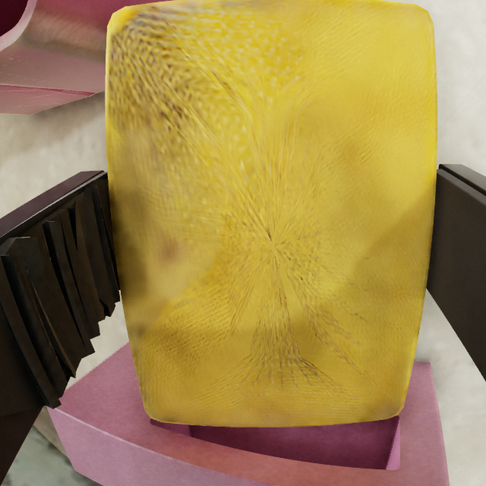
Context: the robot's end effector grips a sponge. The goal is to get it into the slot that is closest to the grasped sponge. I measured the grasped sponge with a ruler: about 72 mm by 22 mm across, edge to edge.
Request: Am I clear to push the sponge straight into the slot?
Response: No. Twist the sponge 16 degrees clockwise, as seen from its tail end. Move the sponge 4.9 mm to the near side. Then slide it straight in.
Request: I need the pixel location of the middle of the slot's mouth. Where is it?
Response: (274, 427)
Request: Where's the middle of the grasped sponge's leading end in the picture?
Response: (274, 404)
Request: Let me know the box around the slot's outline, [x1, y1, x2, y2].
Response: [147, 383, 399, 470]
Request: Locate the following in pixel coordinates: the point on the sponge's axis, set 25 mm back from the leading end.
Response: (273, 334)
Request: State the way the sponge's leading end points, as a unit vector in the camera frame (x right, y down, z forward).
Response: [0.01, 0.98, 0.17]
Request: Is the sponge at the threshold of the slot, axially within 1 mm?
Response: No
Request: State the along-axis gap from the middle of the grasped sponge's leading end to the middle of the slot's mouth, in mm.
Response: 5.4
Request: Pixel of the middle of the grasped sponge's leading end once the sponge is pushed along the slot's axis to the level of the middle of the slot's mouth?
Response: (274, 416)
